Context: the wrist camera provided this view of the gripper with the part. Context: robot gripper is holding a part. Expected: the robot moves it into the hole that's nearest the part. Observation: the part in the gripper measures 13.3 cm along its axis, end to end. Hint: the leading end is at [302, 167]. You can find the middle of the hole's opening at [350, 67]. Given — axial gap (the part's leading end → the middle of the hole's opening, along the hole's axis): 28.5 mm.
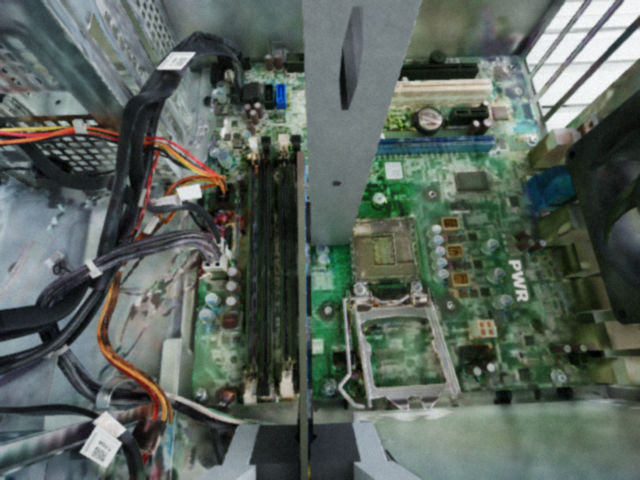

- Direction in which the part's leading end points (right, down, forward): [-0.01, -1.00, -0.02]

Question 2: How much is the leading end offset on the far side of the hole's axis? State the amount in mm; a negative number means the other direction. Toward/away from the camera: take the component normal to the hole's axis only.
-1.9

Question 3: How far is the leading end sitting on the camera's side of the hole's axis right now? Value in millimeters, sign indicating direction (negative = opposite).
1.9
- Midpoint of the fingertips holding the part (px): [306, 450]
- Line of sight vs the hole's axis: 45°
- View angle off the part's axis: 79°
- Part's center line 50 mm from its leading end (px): [305, 393]
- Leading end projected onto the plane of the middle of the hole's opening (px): [299, 65]

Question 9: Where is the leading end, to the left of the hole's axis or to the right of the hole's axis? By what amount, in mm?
Left, 12.4 mm

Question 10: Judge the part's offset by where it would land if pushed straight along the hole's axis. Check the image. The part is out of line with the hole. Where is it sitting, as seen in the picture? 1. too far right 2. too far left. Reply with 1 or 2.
2
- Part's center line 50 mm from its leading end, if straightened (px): [310, 421]

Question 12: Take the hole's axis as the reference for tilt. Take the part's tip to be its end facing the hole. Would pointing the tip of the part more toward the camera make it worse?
Yes

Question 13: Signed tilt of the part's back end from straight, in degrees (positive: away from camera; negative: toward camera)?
+19°
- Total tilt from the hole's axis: 20°
